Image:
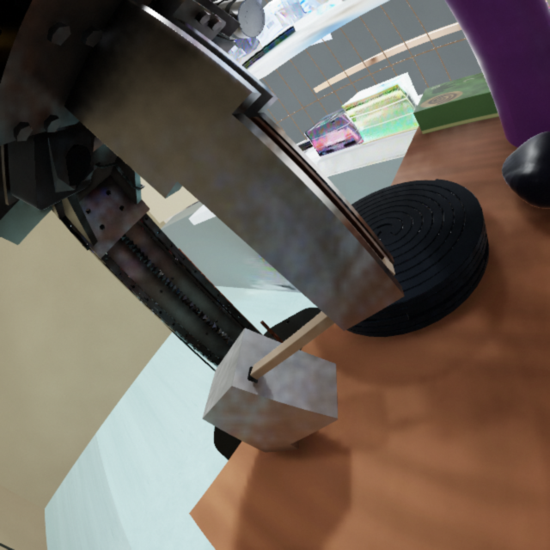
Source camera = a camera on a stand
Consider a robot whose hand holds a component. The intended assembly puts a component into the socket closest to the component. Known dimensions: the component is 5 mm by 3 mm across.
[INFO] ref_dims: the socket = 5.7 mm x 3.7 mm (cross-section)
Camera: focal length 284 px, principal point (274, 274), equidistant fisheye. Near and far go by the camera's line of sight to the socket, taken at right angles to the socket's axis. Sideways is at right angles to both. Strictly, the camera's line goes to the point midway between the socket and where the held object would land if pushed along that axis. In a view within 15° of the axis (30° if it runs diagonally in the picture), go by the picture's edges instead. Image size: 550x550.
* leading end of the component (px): (255, 372)
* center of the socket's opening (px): (253, 374)
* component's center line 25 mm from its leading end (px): (303, 336)
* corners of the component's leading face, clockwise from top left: (253, 364), (261, 368), (257, 379), (249, 375)
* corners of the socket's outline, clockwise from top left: (249, 365), (259, 369), (257, 383), (247, 379)
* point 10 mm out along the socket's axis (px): (266, 360)
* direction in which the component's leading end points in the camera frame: [-0.58, 0.61, 0.54]
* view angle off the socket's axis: 36°
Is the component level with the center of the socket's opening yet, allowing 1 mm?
yes
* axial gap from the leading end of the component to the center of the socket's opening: 0.5 mm
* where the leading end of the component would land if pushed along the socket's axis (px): (254, 372)
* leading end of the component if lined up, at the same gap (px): (254, 373)
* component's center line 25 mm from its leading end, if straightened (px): (292, 331)
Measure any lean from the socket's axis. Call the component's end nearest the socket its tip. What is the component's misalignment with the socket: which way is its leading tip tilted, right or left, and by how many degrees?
Left, 7 degrees
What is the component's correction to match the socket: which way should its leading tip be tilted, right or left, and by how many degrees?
Right, 7 degrees
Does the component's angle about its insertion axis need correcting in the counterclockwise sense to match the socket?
Yes.
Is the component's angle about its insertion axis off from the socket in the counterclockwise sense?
No.
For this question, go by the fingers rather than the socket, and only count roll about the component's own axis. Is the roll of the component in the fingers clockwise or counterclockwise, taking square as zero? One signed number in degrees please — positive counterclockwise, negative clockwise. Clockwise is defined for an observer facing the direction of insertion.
-1
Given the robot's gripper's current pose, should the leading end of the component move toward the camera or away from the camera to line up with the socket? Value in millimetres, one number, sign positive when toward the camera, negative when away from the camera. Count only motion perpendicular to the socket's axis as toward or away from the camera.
+1.0
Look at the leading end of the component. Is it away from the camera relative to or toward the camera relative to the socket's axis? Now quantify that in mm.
1.0 mm away
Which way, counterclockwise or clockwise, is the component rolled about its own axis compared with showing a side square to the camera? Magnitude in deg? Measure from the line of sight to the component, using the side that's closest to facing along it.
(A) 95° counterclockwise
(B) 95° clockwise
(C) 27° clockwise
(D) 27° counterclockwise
D
